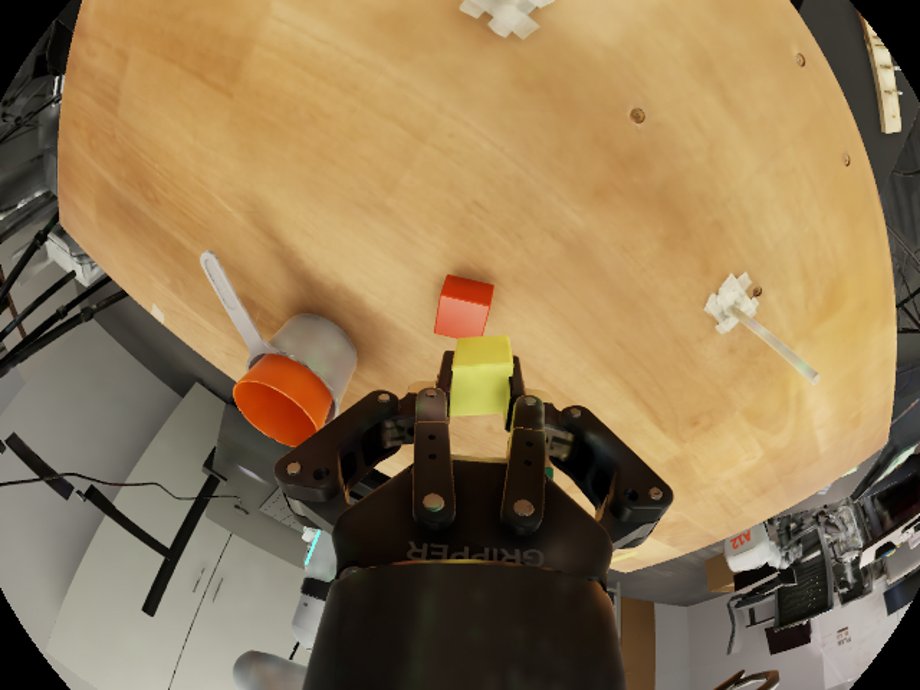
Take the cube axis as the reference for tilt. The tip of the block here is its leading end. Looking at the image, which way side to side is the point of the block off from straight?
Left
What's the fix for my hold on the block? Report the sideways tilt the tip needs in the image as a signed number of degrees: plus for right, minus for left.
3°
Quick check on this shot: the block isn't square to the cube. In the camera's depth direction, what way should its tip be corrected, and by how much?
Toward the camera, 16°
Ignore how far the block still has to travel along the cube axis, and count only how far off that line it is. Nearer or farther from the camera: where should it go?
farther
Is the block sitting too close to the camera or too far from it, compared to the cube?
Too close
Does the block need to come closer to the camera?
No.
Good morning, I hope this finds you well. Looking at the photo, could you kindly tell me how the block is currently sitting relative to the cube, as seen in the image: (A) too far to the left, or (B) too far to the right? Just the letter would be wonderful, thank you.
B
